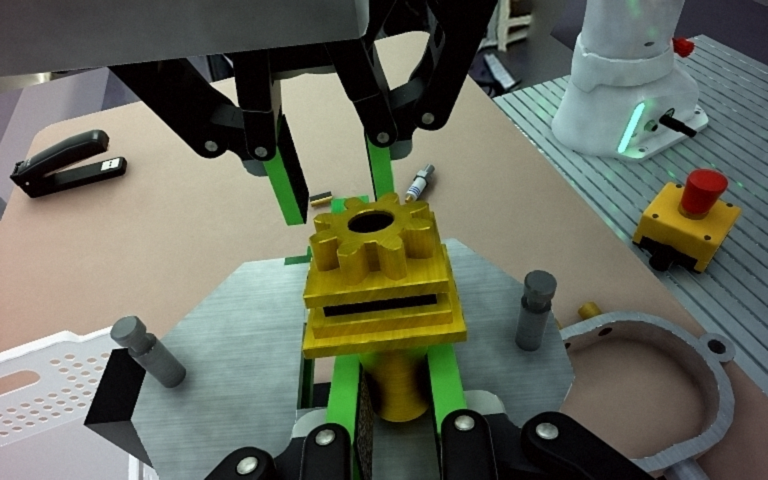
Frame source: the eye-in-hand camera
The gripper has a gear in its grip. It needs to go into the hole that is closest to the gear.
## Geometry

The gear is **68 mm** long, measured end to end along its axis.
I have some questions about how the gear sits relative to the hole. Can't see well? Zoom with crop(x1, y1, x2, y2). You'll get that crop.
crop(230, 100, 610, 480)
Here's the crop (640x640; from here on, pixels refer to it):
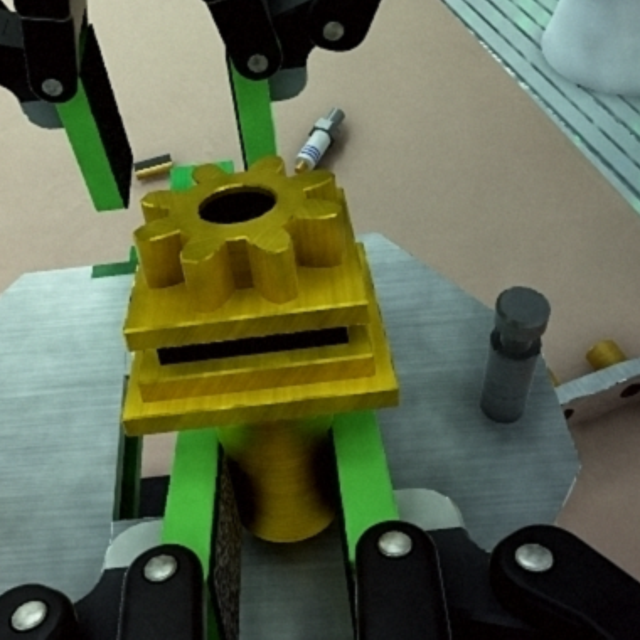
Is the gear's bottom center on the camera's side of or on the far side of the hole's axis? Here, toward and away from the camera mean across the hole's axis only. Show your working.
Bottom at (288, 496), hole at (197, 435)
Gap along the axis ≈ 9.4 mm
Pushed straight in, it lands at (292, 515)
Its miss has a component of 106.5 px towards the camera
Scale that way ≈ 4.23 px/mm
Offset = 106.5 / 4.23 = 25.2 mm
Final answer: Camera's side
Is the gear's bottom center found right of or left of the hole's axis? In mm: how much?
14.7 mm right
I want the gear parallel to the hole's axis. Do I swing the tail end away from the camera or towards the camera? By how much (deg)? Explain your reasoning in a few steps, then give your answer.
If it were straight, the gear would be seen about 24° from end-on
It's seen about 41° from end-on
Its tail end leans 41 - 24 = 17° away from the camera, so its bottom points towards the camera
Final answer: 17° towards
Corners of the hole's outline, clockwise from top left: (124, 375), (271, 359), (281, 504), (112, 520)
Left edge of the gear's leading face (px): (235, 512)
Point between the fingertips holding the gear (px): (281, 441)
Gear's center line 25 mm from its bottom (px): (271, 404)
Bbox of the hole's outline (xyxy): [112, 359, 281, 520]
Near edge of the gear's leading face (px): (304, 540)
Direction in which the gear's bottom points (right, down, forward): [0.14, 0.85, 0.51]
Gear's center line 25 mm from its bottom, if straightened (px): (275, 437)
